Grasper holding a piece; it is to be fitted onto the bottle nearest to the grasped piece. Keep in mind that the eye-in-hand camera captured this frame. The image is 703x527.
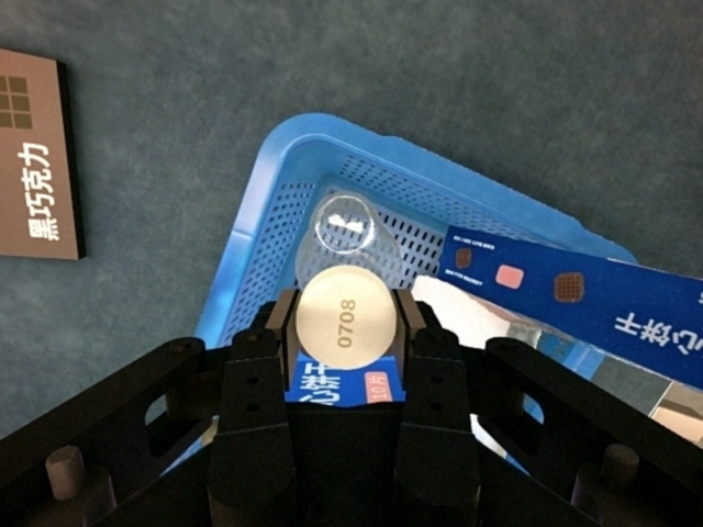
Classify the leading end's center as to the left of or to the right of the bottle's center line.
Left
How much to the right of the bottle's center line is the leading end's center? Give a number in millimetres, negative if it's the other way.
-2.3
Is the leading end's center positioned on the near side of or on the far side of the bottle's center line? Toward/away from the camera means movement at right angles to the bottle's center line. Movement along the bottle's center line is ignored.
Near side
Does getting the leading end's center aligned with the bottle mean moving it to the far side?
Yes
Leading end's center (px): [346, 309]
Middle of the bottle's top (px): [350, 288]
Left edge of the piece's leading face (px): [300, 311]
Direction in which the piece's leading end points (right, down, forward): [-0.02, -0.20, 0.98]
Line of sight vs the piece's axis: 18°
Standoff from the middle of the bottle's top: 32.4 mm
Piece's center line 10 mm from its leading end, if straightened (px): [346, 319]
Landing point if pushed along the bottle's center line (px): [345, 282]
